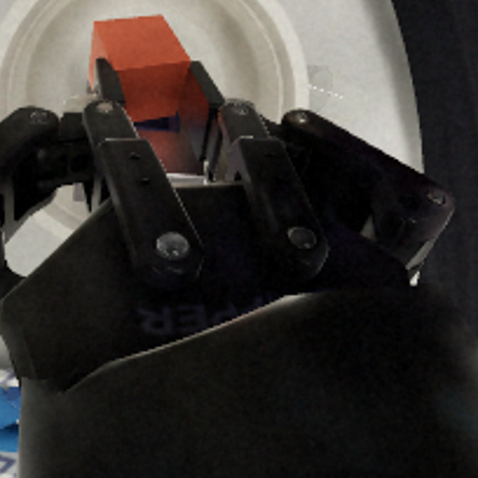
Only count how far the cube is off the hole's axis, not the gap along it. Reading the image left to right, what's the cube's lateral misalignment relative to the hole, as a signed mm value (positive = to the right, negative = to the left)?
-4.1 mm
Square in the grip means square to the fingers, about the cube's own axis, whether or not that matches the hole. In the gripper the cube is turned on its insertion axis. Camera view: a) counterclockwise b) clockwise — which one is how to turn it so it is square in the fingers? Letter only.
b
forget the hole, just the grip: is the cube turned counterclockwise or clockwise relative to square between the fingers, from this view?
counterclockwise
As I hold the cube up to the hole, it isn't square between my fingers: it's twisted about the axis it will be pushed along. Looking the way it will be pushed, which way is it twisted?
Counterclockwise
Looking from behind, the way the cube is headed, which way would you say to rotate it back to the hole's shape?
Clockwise.
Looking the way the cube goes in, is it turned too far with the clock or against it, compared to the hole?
Against it
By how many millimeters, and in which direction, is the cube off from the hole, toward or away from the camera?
2.5 mm toward the camera
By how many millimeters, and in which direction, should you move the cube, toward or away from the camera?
2.5 mm away from the camera
